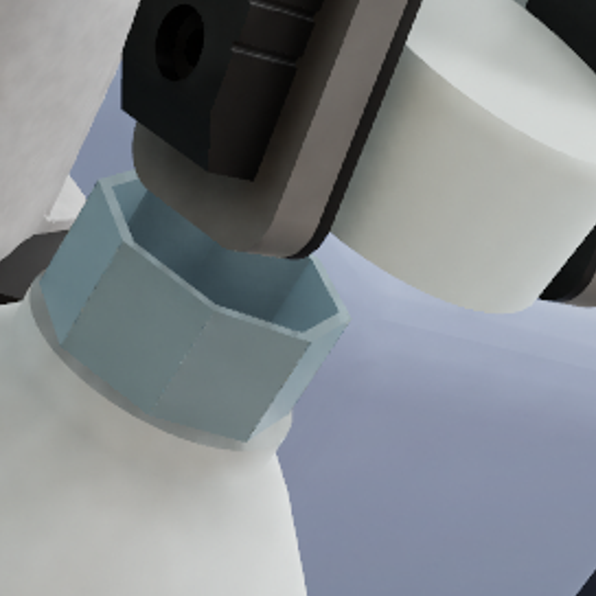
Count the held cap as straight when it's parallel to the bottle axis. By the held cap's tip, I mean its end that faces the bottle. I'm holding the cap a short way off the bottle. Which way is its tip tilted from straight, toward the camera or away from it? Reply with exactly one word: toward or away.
away
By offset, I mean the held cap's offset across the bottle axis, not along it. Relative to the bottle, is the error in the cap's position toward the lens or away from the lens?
Toward the lens
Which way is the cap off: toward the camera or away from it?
Toward the camera, 11.5 mm.
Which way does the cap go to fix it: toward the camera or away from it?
Away from the camera, 11.5 mm.
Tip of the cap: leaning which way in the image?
Left
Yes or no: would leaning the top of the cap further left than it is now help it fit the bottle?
yes
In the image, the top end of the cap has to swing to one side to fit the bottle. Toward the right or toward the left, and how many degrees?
Toward the left, 3°
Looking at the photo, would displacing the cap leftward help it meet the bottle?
Yes
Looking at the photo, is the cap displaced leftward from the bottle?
No
